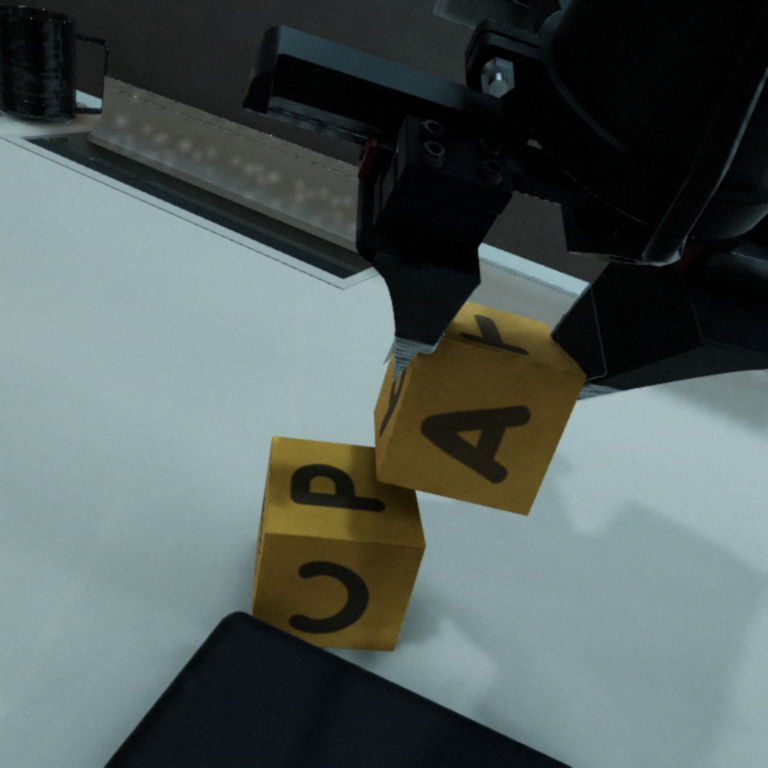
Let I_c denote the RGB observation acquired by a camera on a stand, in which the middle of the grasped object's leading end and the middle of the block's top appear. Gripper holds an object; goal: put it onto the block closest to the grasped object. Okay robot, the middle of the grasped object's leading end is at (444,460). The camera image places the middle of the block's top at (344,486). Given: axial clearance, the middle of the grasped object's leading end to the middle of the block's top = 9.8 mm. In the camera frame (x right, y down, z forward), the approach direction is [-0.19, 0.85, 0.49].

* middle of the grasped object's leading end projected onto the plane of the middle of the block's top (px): (437,482)
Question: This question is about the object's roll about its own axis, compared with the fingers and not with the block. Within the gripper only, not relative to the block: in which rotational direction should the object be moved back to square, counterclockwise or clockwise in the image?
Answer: Counterclockwise
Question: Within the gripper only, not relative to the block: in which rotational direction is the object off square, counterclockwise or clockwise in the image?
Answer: Clockwise
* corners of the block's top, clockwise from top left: (271,434), (408,449), (427,546), (264,532)
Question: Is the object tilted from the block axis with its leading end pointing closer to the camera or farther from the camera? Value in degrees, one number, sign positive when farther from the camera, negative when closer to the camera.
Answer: -8.2
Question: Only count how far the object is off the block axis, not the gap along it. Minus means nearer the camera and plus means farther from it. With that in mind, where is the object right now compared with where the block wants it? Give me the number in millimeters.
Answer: +15 mm
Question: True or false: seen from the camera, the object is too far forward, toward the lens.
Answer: False
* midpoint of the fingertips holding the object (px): (464,380)
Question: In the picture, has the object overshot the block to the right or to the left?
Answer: It has overshot to the right.
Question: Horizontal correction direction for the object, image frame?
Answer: left
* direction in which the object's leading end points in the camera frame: [-0.27, 0.89, 0.37]
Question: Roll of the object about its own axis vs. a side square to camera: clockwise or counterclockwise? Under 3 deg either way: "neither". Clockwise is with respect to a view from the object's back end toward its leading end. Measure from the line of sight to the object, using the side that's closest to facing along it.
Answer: counterclockwise
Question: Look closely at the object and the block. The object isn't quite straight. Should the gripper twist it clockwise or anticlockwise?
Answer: anticlockwise
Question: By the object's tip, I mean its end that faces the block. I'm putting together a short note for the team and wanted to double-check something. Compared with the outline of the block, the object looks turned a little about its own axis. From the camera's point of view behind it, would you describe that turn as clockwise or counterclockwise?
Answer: Clockwise
